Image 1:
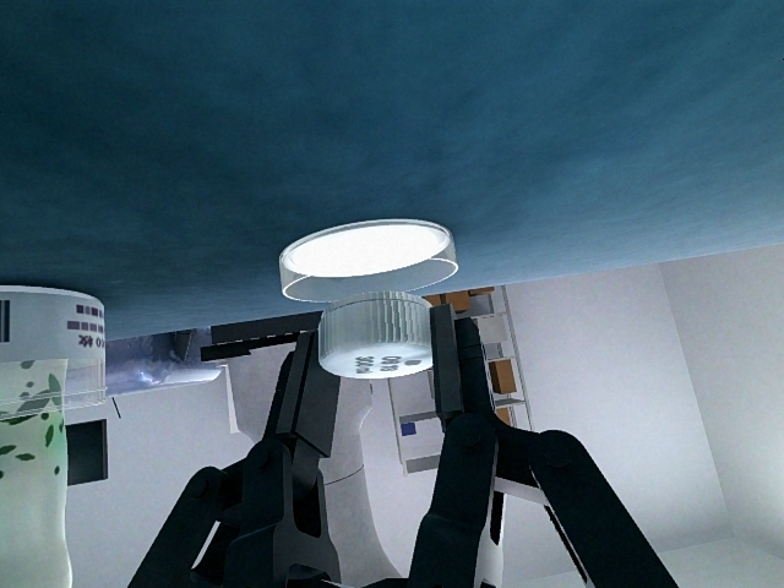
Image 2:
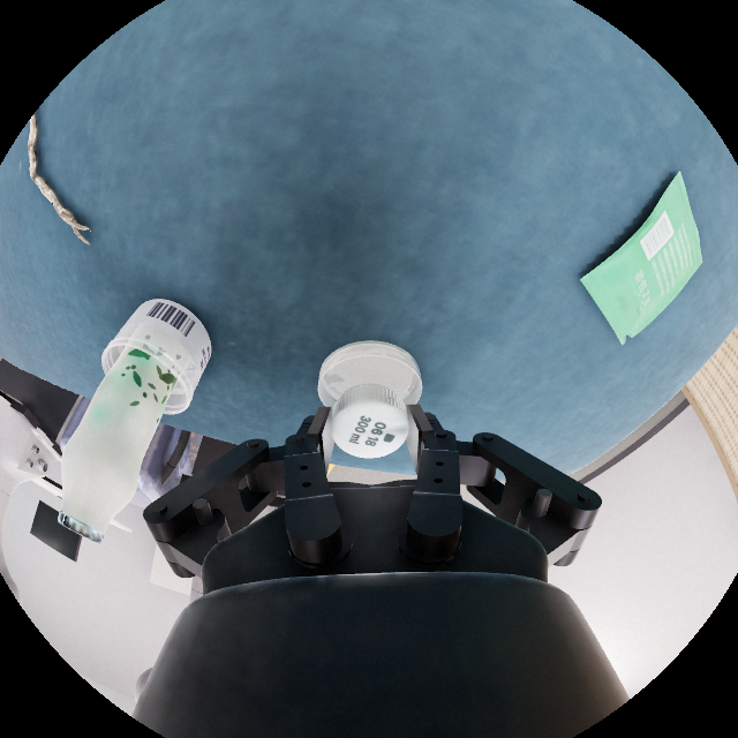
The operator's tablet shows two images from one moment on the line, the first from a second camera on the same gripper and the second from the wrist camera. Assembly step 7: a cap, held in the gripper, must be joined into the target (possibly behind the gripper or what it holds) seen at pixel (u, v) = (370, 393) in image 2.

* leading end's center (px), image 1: (378, 315)
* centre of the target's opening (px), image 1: (372, 283)
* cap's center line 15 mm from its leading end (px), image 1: (380, 357)
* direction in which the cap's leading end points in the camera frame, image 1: [-0.07, -0.90, 0.44]
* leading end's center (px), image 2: (369, 412)
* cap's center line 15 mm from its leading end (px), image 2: (370, 429)
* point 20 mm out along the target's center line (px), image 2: (370, 422)
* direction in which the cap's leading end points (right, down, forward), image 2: [-0.02, -0.49, 0.87]
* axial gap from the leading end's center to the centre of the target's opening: 11.0 mm
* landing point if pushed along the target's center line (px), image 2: (369, 396)
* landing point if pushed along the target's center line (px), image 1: (373, 285)
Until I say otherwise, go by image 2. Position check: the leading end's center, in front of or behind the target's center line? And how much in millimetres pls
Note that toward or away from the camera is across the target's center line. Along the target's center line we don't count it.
behind, 3.4 mm
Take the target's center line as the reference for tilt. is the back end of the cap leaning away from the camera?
no
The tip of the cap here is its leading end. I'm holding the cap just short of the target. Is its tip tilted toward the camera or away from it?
Away from the camera.
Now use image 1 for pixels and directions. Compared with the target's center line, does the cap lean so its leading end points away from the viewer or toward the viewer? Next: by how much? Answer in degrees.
away, 16°
